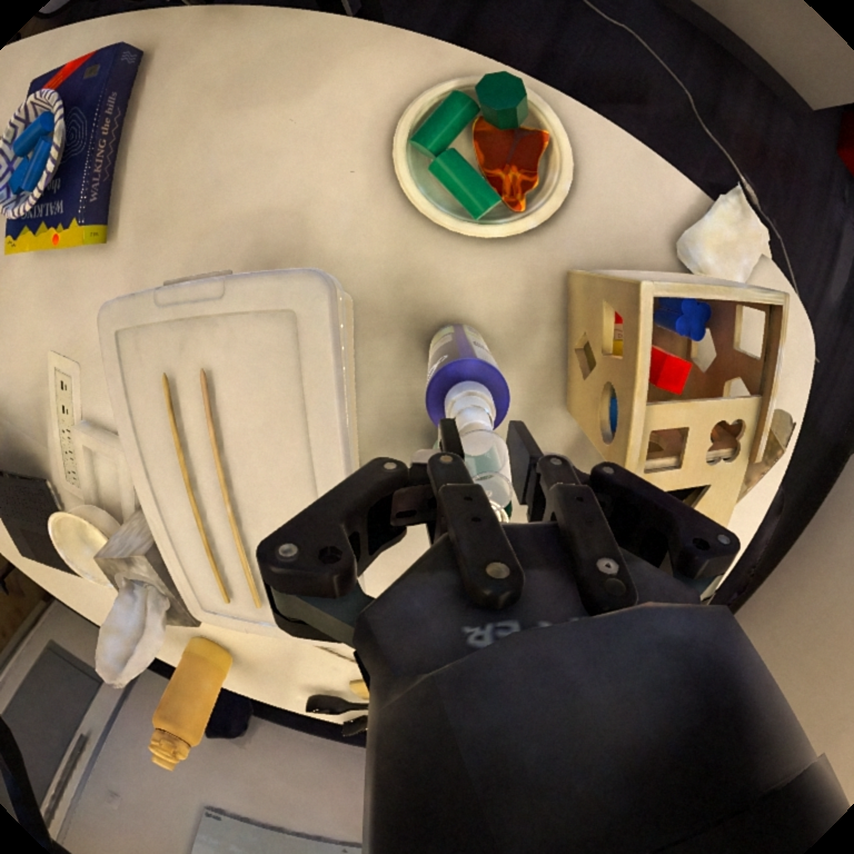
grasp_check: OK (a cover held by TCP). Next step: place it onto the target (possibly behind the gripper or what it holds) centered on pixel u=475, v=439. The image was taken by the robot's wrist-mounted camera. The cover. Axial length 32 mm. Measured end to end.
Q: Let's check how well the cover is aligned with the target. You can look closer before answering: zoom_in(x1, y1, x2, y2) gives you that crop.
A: zoom_in(410, 380, 540, 510)
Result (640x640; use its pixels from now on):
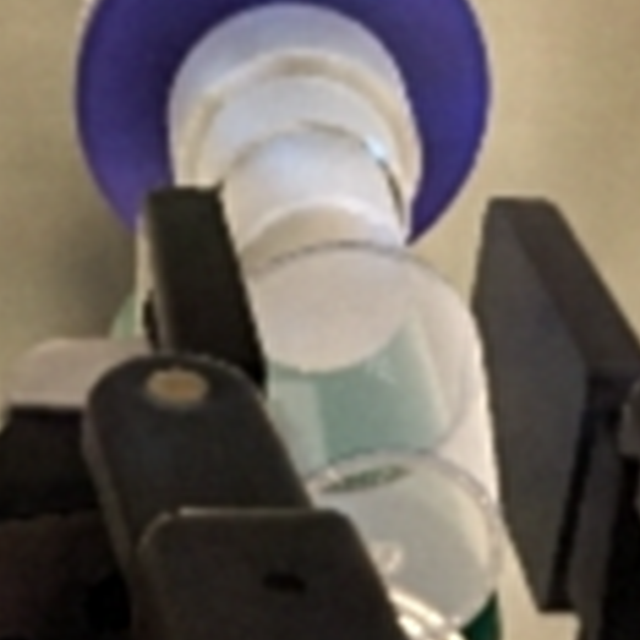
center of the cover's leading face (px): (339, 369)
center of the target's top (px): (322, 292)
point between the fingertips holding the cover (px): (338, 285)
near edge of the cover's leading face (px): (314, 241)
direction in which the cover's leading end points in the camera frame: [0.01, -0.40, 0.92]
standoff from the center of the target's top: 10.1 mm
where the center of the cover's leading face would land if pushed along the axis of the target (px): (329, 319)
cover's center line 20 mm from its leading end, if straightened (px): (361, 486)

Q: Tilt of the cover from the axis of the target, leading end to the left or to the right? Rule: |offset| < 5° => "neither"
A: neither

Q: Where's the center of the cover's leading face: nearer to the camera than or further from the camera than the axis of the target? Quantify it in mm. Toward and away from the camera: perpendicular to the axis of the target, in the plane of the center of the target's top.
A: 2.9 mm further

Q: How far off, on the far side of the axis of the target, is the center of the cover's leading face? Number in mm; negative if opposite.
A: 2.9
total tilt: 1°
